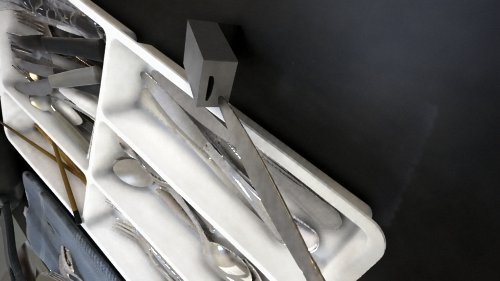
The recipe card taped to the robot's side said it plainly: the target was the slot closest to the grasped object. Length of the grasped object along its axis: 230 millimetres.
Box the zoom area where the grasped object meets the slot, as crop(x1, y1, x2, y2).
crop(140, 40, 280, 180)
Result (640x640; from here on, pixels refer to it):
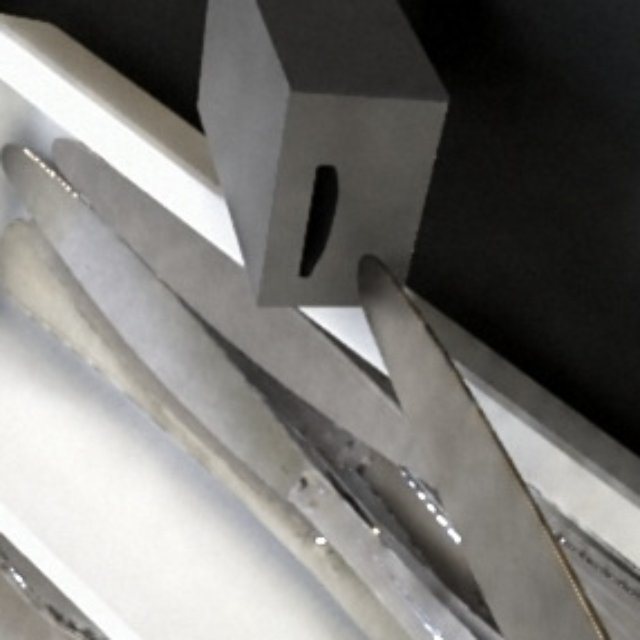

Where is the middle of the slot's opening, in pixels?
[320, 223]

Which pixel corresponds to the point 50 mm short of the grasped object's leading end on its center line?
[492, 505]

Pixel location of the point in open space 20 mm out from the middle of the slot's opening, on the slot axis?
[354, 314]

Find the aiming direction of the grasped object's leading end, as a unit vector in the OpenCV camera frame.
[-0.37, -0.65, 0.66]

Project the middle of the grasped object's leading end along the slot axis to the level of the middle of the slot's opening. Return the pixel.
[356, 255]

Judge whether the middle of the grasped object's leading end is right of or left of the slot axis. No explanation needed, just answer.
right

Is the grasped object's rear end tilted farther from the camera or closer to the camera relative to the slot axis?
closer

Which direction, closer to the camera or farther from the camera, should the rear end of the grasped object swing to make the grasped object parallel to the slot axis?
farther

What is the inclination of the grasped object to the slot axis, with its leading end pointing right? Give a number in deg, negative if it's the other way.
-5

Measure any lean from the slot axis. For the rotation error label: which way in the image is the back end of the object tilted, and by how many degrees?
Right, 5°

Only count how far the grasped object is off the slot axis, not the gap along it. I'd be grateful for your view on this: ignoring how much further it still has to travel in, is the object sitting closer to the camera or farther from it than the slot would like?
farther

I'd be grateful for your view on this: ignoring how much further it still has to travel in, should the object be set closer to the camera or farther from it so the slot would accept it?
closer
